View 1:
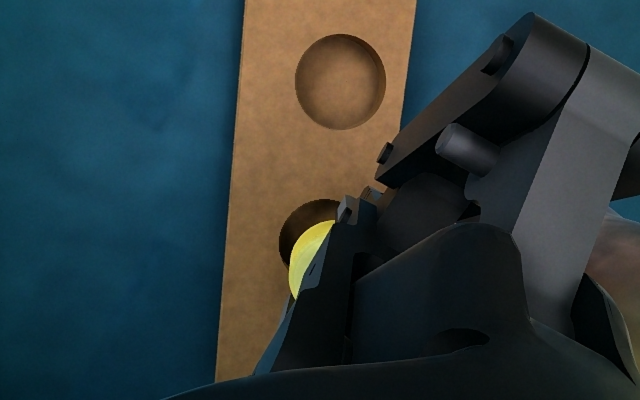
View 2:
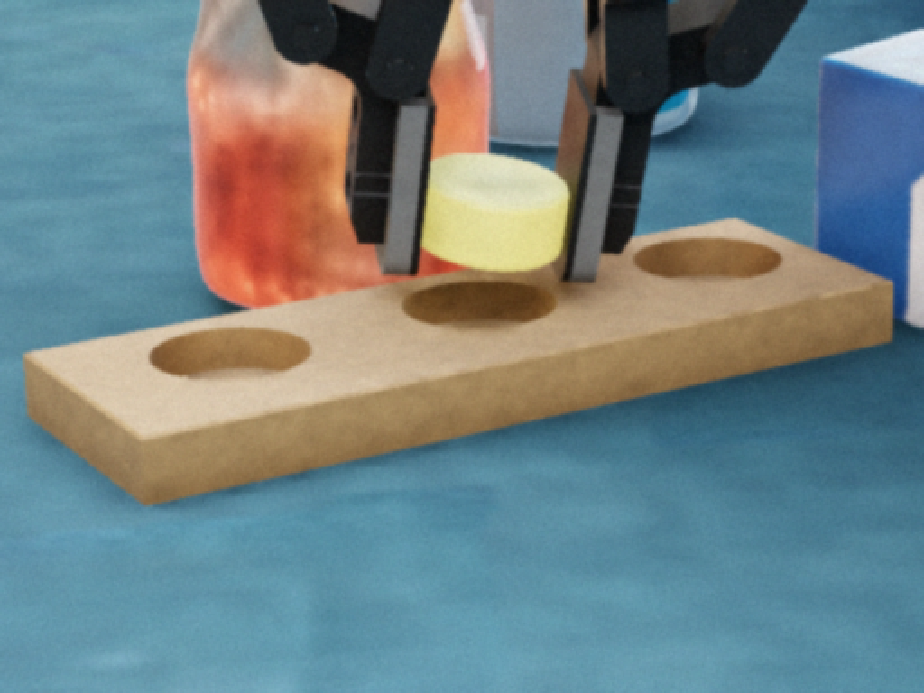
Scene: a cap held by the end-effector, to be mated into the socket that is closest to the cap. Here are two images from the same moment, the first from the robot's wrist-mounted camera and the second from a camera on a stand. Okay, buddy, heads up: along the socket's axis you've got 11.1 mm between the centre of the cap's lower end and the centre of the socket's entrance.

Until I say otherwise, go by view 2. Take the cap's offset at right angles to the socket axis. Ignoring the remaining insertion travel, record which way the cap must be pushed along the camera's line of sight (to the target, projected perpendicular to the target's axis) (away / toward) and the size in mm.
Toward, 3.7 mm

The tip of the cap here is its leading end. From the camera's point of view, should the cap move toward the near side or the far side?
Toward the near side.

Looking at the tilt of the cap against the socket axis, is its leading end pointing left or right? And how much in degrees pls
8.5 degrees left

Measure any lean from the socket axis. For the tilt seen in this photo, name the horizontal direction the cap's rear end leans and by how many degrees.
Right, 8.5°

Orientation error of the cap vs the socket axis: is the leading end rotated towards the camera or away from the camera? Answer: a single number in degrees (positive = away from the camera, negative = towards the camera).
5.3

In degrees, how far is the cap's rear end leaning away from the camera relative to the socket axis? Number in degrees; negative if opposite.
-5.3
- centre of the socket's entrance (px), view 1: (323,242)
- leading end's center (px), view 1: (335,262)
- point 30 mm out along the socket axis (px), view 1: (342,271)
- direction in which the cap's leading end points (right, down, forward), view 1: [-0.02, -0.25, 0.97]
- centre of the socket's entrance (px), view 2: (479,304)
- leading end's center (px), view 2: (486,243)
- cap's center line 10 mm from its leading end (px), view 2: (493,196)
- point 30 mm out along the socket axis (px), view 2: (476,155)
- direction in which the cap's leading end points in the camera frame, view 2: [-0.13, 0.91, 0.40]
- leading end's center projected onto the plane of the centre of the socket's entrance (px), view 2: (487,298)
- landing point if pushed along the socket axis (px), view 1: (328,252)

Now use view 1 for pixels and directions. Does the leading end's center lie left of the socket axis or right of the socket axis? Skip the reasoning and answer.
right

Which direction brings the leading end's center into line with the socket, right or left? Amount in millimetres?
2.0 mm left
